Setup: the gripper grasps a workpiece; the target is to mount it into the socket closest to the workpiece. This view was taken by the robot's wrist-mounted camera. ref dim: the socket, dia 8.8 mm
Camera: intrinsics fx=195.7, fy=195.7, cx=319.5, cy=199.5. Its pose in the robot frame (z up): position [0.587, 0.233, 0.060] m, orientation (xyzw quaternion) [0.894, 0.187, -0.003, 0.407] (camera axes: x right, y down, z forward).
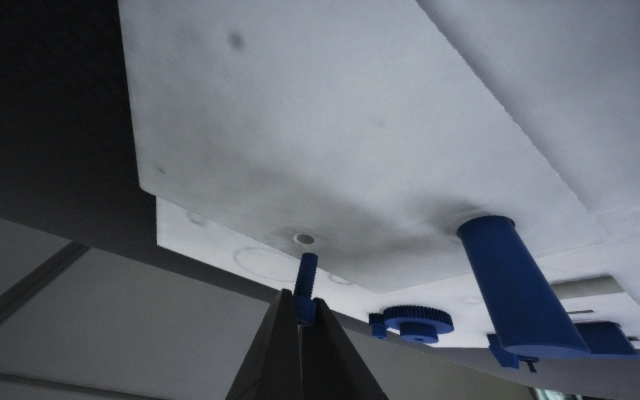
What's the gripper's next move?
Shift the workpiece 4 mm left and 2 mm towards the camera. Then guide it straight in.

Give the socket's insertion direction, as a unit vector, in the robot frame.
[0.00, 0.00, -1.00]

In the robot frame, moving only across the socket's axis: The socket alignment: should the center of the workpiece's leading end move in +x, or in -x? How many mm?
-x, 5 mm

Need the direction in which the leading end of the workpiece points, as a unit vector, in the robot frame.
[-0.01, 0.00, -1.00]

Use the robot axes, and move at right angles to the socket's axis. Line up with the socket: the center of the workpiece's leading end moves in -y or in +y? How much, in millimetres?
+y, 2 mm
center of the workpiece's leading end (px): [310, 256]
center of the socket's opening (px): [305, 239]
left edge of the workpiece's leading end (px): [302, 254]
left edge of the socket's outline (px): [296, 237]
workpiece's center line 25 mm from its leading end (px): [298, 314]
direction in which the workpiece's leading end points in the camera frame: [0.15, -0.73, 0.67]

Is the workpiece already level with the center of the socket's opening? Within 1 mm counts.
no
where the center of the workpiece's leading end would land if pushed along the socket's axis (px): [312, 243]
